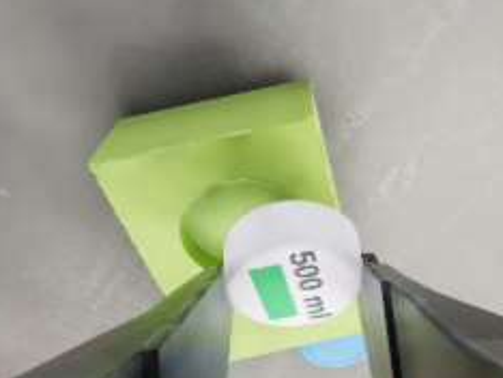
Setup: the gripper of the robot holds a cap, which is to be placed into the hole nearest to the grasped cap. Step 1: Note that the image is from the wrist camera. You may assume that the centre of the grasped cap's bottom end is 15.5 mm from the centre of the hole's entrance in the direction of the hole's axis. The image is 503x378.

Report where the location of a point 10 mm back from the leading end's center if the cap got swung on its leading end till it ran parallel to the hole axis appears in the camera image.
(294, 277)

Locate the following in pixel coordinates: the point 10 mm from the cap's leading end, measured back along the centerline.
(294, 282)

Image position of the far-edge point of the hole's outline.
(246, 280)

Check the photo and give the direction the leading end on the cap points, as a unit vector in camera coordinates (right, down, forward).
[-0.13, -0.66, 0.74]

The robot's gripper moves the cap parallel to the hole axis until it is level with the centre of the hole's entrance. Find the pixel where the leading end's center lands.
(291, 213)

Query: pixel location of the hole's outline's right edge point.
(310, 235)

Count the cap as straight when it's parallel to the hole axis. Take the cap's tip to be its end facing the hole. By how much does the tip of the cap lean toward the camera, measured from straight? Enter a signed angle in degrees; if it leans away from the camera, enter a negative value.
8°

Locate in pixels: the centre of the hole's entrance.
(246, 233)

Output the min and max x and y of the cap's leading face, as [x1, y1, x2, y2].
[224, 200, 358, 290]

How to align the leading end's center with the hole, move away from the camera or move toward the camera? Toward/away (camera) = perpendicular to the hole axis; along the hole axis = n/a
Away

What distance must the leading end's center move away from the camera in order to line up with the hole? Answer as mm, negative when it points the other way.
7.4

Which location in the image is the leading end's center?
(293, 249)
